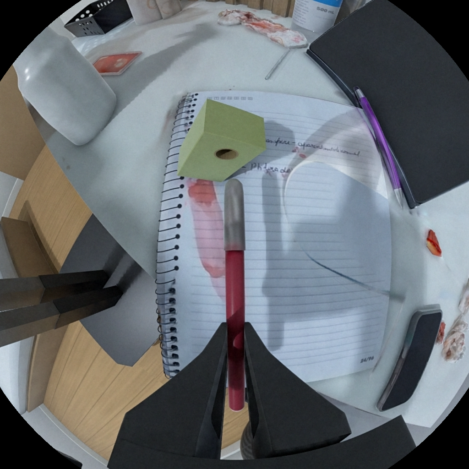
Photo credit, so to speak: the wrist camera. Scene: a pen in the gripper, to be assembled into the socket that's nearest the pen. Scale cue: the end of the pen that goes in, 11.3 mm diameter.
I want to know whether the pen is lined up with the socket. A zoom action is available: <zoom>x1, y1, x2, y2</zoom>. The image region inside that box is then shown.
<zoom>140, 100, 290, 250</zoom>
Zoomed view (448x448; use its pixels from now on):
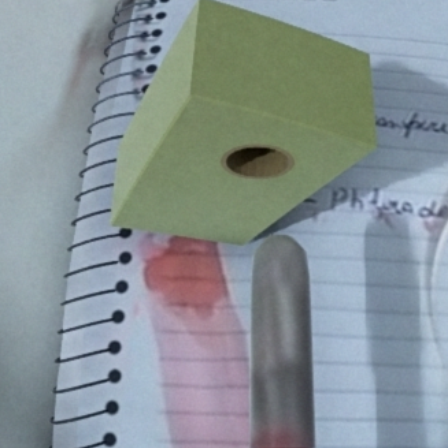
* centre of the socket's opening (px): (257, 162)
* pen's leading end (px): (279, 237)
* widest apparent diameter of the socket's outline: 64 px
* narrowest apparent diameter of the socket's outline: 30 px
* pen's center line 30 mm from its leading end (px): (282, 391)
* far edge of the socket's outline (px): (257, 177)
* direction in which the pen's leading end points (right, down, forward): [-0.01, -0.99, 0.13]
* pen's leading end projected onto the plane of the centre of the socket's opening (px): (280, 175)
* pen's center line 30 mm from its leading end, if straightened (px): (279, 391)

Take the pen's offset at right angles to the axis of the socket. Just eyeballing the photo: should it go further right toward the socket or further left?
It should go further left.

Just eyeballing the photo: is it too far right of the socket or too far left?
It's too far right.

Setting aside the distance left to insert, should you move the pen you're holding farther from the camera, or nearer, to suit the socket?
Nearer

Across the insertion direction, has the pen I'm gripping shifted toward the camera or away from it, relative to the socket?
It has shifted away from the camera.

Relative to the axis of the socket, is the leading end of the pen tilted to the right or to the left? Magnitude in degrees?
left, 0.8°

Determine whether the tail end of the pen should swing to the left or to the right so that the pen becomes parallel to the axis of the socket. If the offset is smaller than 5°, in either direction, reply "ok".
ok

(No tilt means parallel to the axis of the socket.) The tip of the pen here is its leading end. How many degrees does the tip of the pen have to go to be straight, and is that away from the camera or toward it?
2.1°, toward the camera

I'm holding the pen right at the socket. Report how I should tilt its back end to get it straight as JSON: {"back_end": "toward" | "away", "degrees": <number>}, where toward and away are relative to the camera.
{"back_end": "away", "degrees": 2.1}
